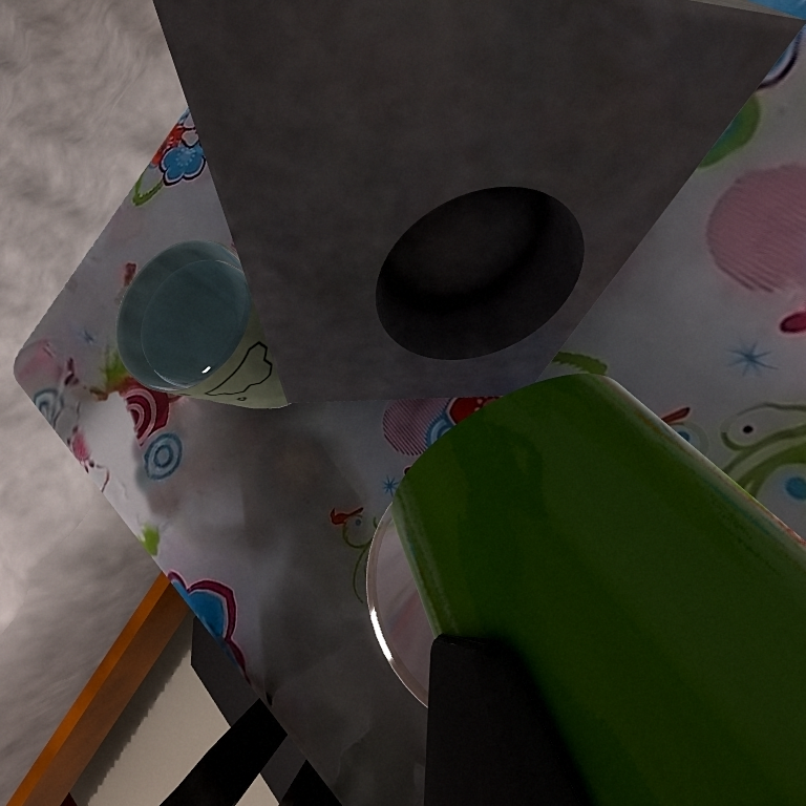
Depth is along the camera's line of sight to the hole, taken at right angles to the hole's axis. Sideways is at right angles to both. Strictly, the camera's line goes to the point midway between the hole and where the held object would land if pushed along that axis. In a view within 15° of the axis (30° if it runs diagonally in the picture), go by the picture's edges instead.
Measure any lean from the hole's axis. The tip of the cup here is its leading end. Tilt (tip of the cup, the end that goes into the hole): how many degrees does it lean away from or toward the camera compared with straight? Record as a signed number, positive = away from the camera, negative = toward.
6.6°
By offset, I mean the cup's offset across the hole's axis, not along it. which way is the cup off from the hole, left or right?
left
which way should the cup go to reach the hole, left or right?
right
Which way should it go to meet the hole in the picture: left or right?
Right
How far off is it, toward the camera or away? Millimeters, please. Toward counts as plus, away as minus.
-6 mm
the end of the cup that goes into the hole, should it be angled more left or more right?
right
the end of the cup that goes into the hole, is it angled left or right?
left
